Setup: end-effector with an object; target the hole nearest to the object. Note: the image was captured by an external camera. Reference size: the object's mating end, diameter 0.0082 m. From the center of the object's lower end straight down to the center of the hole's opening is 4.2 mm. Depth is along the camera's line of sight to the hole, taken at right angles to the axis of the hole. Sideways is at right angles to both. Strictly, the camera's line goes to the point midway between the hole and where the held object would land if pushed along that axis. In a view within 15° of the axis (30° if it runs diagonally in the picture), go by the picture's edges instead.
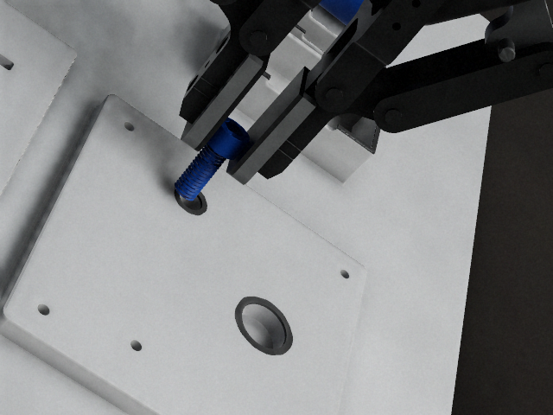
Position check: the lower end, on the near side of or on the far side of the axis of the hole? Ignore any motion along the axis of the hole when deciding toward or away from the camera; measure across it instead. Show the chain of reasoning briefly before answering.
Lower end at [183, 192], hole at [191, 199]
Gap along the axis ≈ 4.2 mm
Pushed straight in, it lands at [176, 199]
Its miss has a component of 10.0 px to the near side
Scale that way ≈ 1.92 px/mm
Offset = 10.0 / 1.92 = 5.2 mm
Answer: near side

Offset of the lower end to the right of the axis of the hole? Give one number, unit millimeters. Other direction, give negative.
-3.3

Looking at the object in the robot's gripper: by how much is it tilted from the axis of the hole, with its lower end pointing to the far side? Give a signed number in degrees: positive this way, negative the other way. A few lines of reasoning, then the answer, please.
Lower end at [183, 192]
20 mm back along its center line: [219, 146]
If it were straight, that would be at [217, 155]
The difference has a component of 9.8 px to the far side
At about 1.88 px/mm, that's 9.8 / 1.88 = 5.2 mm
Its back end leans asin(5.2 / 20) = 15° that way, so its lower end points to the near side
Answer: -15

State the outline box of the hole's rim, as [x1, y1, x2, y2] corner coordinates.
[179, 188, 202, 210]

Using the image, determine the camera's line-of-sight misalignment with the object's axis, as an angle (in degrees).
67°

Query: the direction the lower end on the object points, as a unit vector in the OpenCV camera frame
[-0.60, 0.72, 0.36]

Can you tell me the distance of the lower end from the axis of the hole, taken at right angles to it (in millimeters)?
6.2 mm

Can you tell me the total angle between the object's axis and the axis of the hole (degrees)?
16°
